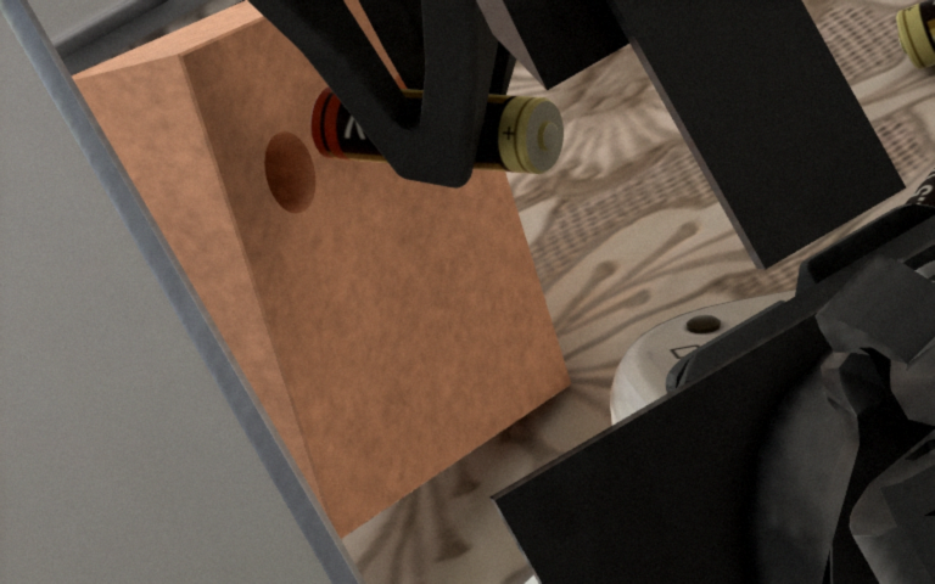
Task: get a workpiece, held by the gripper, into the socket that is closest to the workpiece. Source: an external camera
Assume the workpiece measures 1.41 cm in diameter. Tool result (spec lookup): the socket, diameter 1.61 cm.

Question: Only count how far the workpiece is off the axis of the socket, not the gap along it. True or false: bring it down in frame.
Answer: True
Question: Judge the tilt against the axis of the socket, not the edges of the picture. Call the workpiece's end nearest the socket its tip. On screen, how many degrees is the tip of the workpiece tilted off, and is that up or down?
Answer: 14°, up
